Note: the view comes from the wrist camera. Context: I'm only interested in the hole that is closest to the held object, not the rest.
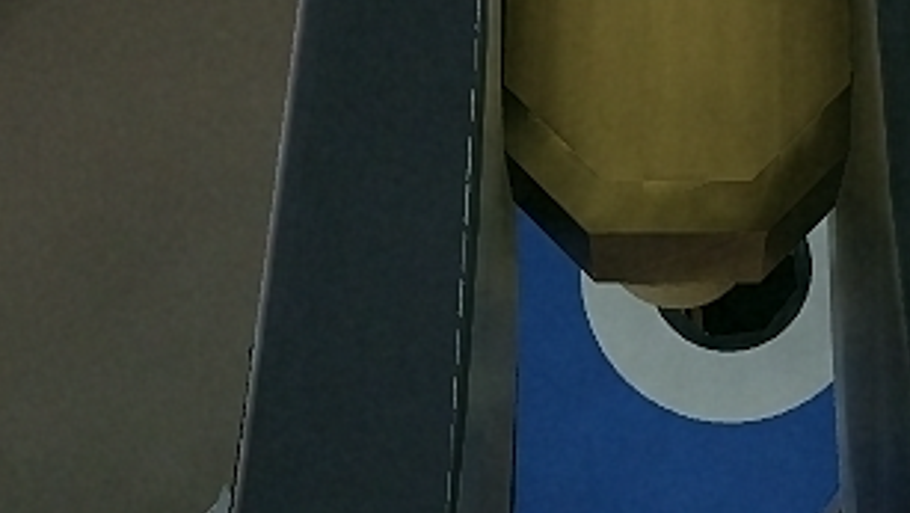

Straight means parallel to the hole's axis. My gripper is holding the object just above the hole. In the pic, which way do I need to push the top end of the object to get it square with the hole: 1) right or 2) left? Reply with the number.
2

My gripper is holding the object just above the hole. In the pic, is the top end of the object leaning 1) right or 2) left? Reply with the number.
1

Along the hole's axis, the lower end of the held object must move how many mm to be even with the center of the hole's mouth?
Can't tell exactly when looking along the axis: about 25 to 40 mm. A side view would settle it.

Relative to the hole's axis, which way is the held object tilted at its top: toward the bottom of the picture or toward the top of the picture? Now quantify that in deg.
Up, 8 degrees

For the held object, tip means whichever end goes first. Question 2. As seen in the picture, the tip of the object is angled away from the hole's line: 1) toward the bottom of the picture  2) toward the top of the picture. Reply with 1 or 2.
1

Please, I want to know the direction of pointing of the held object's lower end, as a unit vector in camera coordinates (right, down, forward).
[0.00, 0.43, 0.90]

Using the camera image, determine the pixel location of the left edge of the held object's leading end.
(606, 241)

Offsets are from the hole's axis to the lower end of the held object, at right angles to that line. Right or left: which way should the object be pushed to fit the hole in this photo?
It should be pushed to the left.

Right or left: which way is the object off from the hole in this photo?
It's off to the right.

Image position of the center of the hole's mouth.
(728, 266)

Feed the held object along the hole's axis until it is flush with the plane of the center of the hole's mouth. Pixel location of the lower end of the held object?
(741, 309)

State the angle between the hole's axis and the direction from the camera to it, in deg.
9 degrees

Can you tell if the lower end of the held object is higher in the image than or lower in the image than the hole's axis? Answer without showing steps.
Lower

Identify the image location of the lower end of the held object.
(677, 242)

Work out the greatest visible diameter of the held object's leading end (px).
143 px

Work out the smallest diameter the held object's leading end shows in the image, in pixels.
139 px
